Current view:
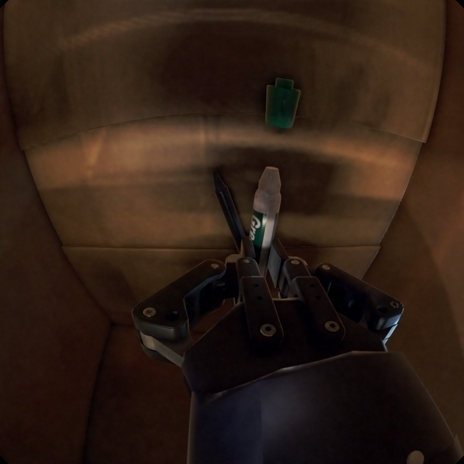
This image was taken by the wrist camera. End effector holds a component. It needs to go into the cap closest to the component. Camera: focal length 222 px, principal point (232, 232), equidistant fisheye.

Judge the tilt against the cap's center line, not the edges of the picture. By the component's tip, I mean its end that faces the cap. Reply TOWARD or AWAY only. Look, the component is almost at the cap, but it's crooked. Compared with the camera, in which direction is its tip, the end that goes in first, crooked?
AWAY
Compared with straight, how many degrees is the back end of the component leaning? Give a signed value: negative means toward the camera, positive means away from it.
-13°
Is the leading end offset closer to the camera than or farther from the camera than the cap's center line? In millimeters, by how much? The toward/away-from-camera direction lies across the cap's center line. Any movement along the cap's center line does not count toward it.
Hard to tell from this view: probably between 6.0 mm closer and 6.0 mm farther. A closer look or another angle would help.
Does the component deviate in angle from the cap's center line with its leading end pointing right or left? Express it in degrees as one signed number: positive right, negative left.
-1
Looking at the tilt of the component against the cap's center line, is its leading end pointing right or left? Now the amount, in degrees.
left, 1°
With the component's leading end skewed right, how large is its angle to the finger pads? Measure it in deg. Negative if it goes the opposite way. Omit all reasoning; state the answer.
0
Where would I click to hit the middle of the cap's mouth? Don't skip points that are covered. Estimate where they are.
(278, 124)
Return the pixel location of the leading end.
(272, 168)
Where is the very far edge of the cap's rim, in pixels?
(279, 121)
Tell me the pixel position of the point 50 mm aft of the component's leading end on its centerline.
(261, 235)
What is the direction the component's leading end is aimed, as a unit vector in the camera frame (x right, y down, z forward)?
[0.08, -0.87, -0.48]
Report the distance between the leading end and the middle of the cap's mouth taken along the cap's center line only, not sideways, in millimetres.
28.7 mm
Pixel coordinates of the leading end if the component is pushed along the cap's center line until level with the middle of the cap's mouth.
(278, 125)
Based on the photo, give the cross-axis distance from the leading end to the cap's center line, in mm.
2.7 mm
